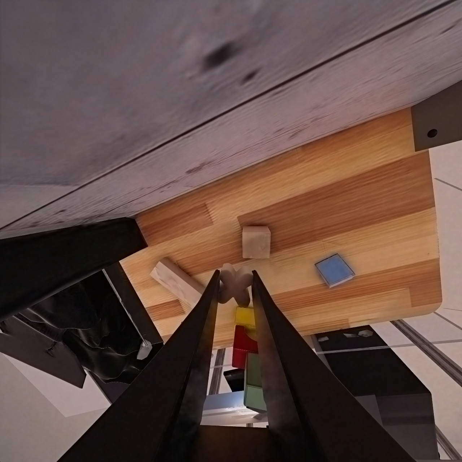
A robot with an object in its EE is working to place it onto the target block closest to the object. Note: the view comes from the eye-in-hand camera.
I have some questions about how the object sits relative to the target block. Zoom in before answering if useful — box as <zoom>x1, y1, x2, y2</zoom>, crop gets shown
<zoom>200, 210, 310, 320</zoom>
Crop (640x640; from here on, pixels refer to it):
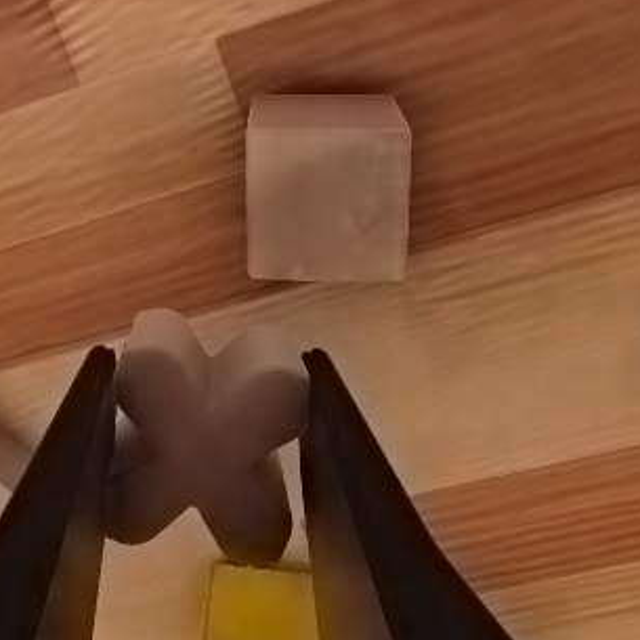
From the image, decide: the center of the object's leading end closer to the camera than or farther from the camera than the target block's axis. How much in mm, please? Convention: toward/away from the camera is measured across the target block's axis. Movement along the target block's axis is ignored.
farther, 19 mm
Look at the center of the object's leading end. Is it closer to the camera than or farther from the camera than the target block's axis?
farther
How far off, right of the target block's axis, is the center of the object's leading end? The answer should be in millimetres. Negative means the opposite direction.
-19
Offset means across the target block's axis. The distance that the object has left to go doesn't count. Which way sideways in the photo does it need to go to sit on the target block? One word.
right
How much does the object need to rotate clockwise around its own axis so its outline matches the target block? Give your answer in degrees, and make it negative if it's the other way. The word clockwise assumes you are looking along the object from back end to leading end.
-9
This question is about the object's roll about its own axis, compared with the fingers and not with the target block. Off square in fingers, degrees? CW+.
+8°
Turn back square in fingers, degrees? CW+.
-8°
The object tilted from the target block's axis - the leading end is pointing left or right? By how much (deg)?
left, 5°
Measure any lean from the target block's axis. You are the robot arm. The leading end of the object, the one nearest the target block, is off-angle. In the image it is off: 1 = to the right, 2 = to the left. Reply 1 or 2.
2
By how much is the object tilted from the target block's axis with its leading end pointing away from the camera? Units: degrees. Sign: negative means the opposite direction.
15
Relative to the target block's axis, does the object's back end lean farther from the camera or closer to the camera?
closer
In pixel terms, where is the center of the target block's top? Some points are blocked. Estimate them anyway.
(327, 208)
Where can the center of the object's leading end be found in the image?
(203, 396)
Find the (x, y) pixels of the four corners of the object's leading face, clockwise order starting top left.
(133, 301), (299, 327), (274, 492), (108, 465)
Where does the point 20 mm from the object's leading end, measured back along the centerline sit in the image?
(202, 444)
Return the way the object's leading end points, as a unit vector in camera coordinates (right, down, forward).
[0.04, 0.01, 1.00]
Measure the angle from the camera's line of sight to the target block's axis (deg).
20°
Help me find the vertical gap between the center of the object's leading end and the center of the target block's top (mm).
35 mm
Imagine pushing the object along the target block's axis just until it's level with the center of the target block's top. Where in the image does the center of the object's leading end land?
(221, 295)
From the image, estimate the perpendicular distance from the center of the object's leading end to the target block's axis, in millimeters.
27 mm
